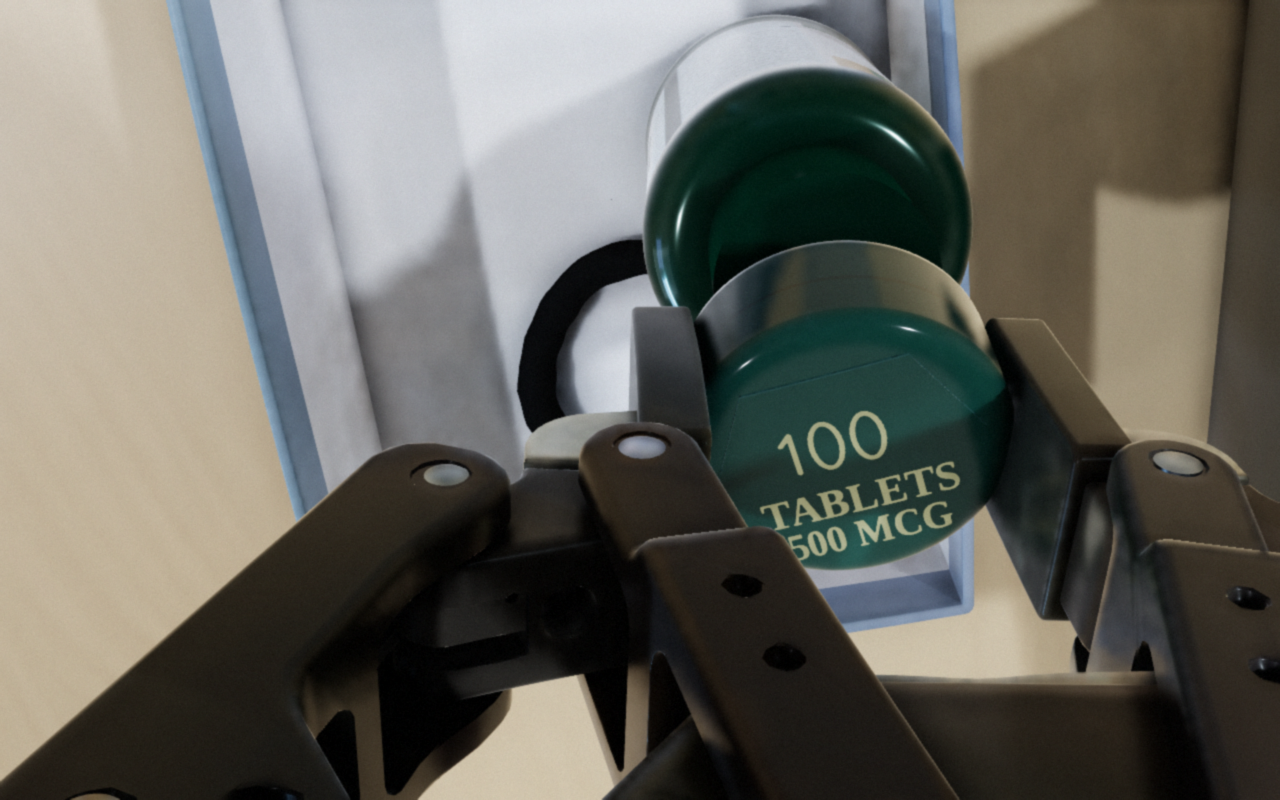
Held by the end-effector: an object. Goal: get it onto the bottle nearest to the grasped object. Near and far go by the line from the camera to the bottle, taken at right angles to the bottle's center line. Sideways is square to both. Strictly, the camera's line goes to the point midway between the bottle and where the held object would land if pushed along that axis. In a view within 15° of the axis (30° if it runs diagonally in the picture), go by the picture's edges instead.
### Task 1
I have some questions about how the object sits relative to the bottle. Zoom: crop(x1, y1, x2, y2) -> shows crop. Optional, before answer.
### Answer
crop(550, 110, 1090, 650)
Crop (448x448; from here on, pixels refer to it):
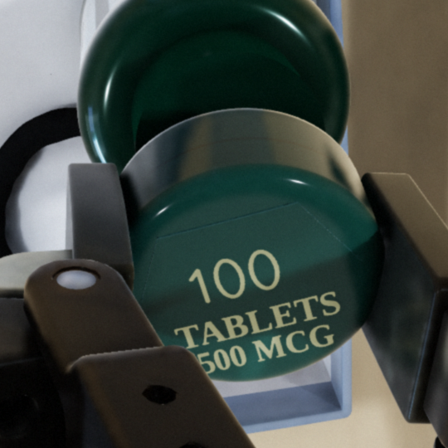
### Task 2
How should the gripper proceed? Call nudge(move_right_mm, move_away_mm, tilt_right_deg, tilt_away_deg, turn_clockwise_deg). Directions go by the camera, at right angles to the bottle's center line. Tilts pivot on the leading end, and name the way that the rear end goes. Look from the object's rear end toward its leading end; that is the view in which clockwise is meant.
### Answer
nudge(3.3, -7.1, 5, -14, 0)
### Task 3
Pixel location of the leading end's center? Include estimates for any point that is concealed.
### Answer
(234, 216)
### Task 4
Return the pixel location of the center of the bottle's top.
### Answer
(230, 145)
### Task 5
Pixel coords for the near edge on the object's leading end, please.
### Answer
(192, 114)
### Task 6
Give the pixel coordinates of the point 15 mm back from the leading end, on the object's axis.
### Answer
(245, 276)
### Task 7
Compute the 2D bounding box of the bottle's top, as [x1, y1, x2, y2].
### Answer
[135, 51, 326, 233]
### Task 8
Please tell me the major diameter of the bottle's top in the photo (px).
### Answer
193 px
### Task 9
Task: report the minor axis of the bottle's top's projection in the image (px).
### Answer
179 px
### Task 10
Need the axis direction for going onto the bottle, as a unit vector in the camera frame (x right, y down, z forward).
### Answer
[0.01, -0.37, 0.93]
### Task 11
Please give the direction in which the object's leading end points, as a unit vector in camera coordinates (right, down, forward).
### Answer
[0.00, -0.60, 0.80]
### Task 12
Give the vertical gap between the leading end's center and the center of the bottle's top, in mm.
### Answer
11.9 mm
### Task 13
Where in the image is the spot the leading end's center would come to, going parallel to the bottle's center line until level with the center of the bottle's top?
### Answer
(225, 190)
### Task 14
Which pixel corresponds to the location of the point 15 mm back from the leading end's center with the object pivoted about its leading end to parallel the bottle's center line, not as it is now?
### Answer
(246, 252)
